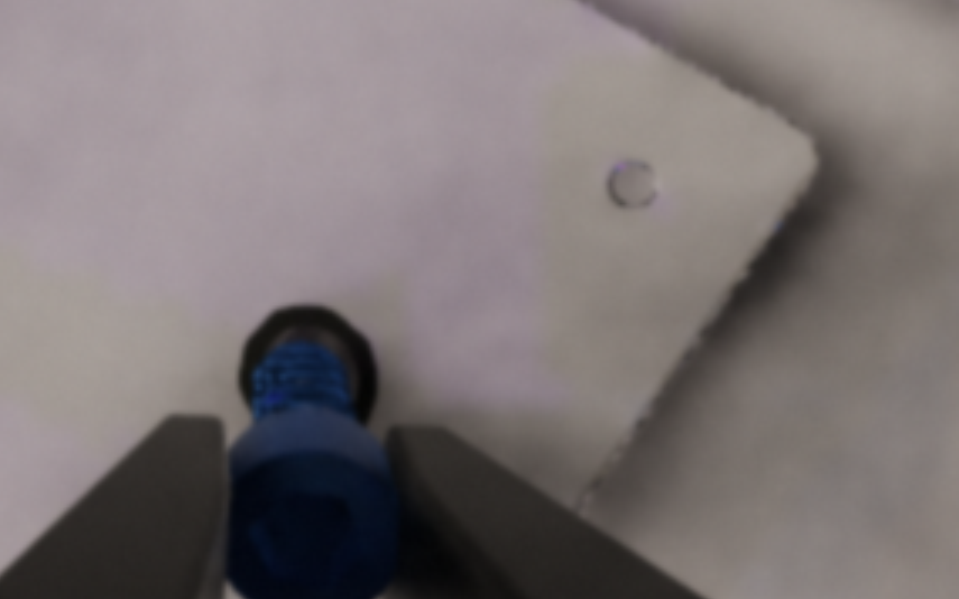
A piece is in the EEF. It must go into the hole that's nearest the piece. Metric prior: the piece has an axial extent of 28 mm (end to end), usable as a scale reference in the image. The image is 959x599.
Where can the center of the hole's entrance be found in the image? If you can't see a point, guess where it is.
(307, 378)
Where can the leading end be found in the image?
(301, 384)
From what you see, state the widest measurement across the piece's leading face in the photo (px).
97 px
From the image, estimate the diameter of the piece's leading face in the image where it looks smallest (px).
89 px
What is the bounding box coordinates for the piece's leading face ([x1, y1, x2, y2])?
[253, 339, 349, 429]
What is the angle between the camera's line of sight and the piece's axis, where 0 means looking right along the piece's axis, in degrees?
21.7°
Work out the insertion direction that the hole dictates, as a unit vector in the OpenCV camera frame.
[0.31, 0.01, 0.95]
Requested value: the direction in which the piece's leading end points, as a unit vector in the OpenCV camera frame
[0.07, -0.20, 0.98]
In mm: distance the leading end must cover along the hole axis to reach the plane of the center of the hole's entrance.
2 mm
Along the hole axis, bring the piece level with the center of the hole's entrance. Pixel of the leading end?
(306, 380)
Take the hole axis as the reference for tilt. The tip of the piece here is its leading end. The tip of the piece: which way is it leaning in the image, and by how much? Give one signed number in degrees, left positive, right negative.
13.7°
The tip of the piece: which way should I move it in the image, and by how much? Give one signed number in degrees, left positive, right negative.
-13.7°
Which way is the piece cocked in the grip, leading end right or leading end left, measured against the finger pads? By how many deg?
Right, 3.2°
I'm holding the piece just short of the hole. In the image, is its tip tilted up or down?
Up
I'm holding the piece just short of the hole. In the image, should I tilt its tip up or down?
Down
